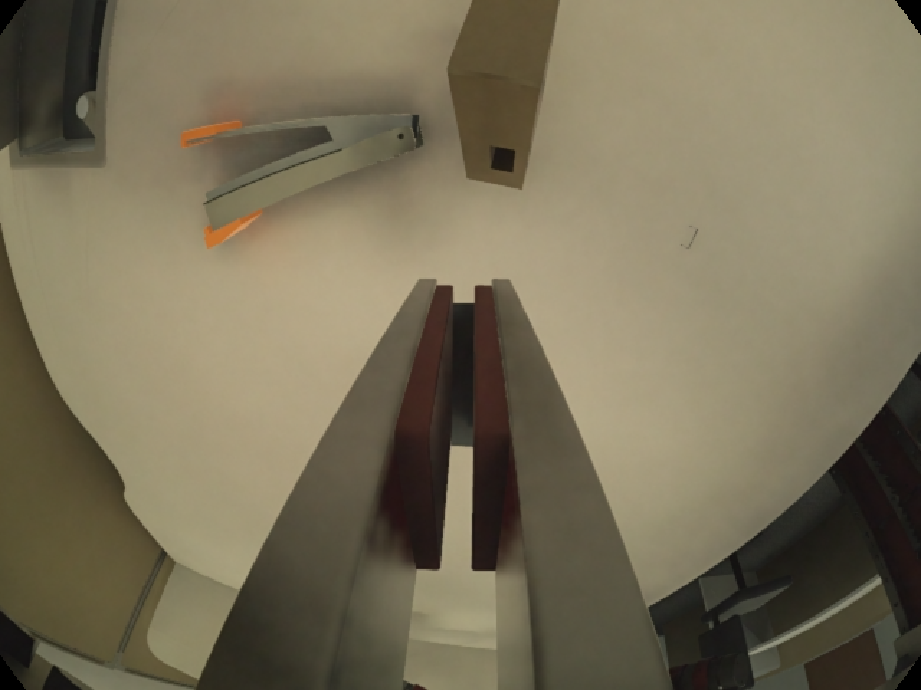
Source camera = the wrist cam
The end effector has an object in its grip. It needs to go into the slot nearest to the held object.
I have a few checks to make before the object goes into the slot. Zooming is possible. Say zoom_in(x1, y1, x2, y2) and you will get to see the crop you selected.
zoom_in(250, 10, 800, 560)
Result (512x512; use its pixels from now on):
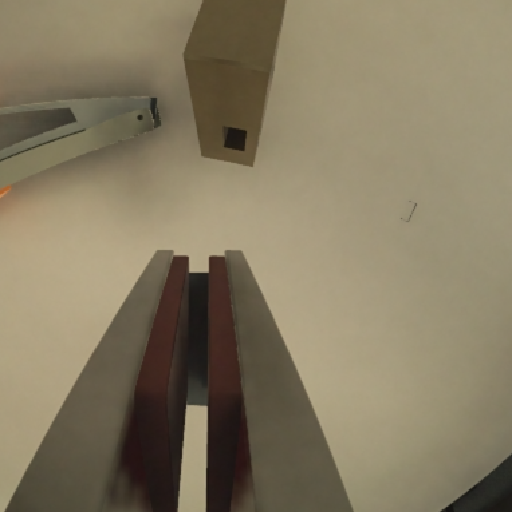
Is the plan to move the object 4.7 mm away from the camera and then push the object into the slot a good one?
Not yet. Swing the object's tail end 13 degrees left, pivoting on its leading end. Twist it 4 degrees clockwise, as seen from its tail end. Then make that move, and push it straight in.
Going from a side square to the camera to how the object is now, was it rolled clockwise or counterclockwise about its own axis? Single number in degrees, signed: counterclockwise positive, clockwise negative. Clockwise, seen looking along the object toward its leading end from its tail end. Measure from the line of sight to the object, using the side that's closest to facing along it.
8
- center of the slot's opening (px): (234, 139)
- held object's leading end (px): (201, 273)
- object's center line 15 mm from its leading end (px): (201, 347)
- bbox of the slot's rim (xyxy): [222, 125, 246, 151]
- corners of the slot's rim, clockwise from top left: (222, 125), (246, 130), (244, 151), (223, 147)
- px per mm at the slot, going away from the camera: 1.8
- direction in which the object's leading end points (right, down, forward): [0.01, -1.00, -0.06]
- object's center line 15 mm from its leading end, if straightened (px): (184, 345)
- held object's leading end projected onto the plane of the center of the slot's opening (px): (236, 130)
